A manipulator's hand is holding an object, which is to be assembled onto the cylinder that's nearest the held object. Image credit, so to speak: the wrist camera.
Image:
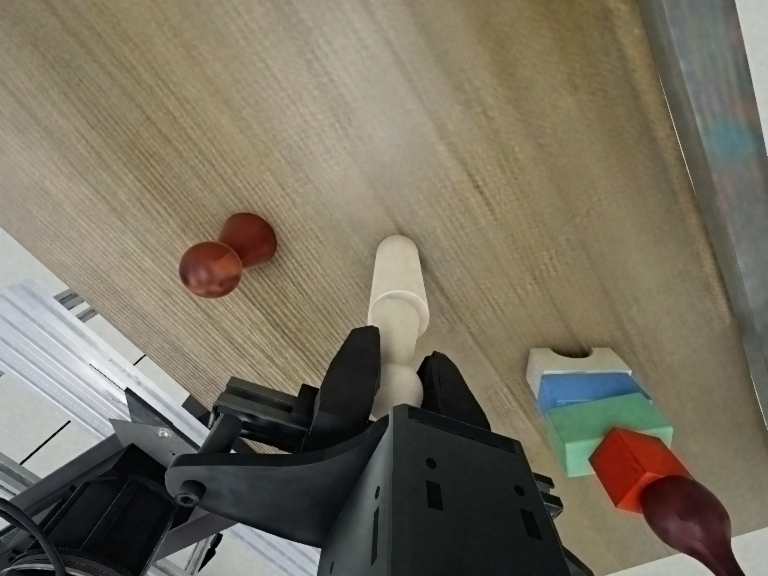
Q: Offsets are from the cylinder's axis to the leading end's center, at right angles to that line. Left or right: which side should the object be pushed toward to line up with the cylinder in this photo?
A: right
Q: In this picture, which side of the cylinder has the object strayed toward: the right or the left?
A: It has strayed toward the left.
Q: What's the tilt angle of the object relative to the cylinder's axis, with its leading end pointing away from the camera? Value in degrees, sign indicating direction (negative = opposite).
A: 0
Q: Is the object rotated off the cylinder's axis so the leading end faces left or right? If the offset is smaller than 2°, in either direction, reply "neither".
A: neither
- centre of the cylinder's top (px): x=398, y=319
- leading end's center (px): x=393, y=320
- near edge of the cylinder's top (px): x=398, y=291
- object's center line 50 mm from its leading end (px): x=393, y=395
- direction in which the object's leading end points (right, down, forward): [0.03, -0.43, 0.90]
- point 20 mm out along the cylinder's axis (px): x=399, y=343
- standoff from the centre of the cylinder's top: 1 mm
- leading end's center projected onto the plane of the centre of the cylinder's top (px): x=393, y=319
